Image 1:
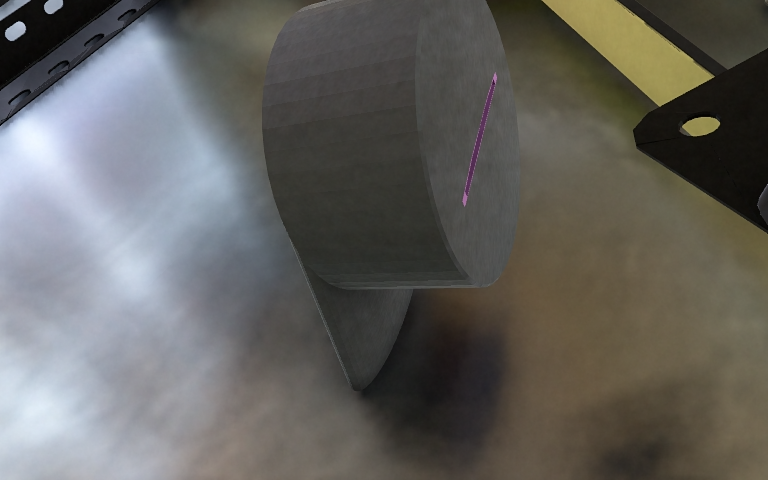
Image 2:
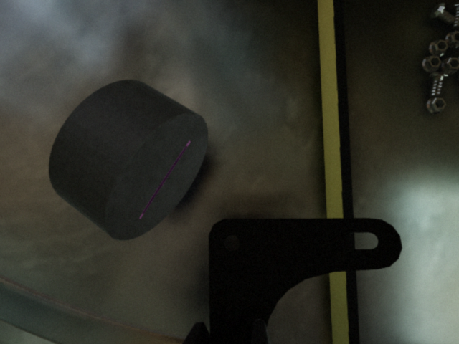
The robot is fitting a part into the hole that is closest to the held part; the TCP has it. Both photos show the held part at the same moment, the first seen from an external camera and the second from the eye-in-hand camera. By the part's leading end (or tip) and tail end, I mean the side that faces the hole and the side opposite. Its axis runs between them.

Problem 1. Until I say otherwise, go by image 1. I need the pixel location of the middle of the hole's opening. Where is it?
[480, 132]
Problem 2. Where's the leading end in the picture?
[632, 130]
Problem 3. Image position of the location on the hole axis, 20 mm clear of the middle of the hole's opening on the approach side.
[577, 119]
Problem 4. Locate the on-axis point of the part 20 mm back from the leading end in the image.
[755, 121]
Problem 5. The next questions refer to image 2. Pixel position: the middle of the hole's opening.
[164, 179]
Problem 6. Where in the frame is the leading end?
[213, 224]
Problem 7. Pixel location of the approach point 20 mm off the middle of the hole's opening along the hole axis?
[199, 203]
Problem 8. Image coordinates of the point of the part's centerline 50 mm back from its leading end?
[303, 316]
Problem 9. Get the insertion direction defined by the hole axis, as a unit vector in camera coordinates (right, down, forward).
[-0.82, -0.51, 0.28]
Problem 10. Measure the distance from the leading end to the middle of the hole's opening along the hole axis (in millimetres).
30 mm
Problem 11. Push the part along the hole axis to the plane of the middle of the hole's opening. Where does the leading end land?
[160, 187]
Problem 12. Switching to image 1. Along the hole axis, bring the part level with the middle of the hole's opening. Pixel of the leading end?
[478, 149]
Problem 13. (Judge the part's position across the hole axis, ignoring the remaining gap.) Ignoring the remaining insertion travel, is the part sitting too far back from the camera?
No.
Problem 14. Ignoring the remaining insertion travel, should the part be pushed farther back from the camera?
Yes.
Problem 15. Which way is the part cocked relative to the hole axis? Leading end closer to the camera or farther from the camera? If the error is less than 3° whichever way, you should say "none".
Farther
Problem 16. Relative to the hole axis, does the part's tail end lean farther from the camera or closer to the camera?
Closer
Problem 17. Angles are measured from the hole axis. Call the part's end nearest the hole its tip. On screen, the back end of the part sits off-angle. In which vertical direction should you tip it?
Up
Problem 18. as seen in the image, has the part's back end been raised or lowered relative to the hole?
it's been lowered.
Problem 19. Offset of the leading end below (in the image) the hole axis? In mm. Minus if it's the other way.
4
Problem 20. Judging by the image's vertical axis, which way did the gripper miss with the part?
Down
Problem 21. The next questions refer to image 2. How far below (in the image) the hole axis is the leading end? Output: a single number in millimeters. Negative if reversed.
4
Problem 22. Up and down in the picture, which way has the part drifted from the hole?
Down
